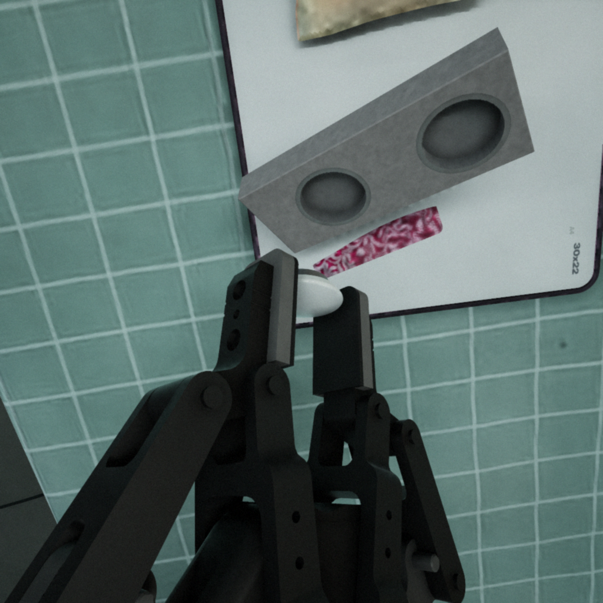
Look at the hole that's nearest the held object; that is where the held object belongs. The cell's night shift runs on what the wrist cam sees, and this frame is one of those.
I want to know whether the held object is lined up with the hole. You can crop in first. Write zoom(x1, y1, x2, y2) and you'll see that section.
zoom(160, 100, 460, 400)
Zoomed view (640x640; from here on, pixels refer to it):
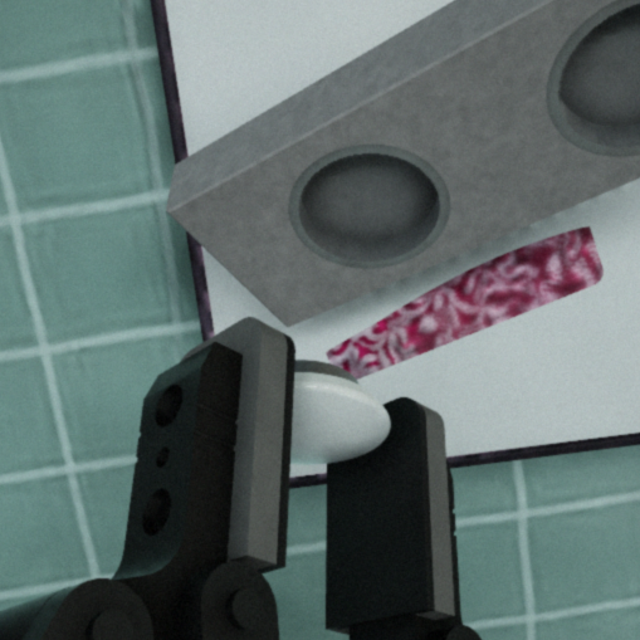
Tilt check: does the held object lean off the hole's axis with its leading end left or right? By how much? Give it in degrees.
1.3° left
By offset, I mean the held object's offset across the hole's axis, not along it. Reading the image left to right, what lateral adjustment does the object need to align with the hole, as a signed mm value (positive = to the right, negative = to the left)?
+11.4 mm
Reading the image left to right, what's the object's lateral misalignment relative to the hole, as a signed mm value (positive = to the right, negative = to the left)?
-11.4 mm
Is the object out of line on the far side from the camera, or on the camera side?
On the camera side, 10.8 mm.
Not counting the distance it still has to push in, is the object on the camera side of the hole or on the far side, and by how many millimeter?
On the camera side, 10.8 mm.
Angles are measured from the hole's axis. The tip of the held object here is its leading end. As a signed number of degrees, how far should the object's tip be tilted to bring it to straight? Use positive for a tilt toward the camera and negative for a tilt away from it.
-8.0°
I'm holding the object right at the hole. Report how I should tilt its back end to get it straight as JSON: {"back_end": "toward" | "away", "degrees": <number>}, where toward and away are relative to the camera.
{"back_end": "toward", "degrees": 8.0}
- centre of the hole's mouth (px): [368, 211]
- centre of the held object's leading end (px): [302, 388]
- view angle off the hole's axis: 42.0°
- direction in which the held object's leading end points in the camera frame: [0.02, -0.90, 0.43]
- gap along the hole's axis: 56.1 mm
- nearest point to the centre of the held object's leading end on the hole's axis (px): [367, 426]
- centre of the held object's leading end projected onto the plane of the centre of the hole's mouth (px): [315, 169]
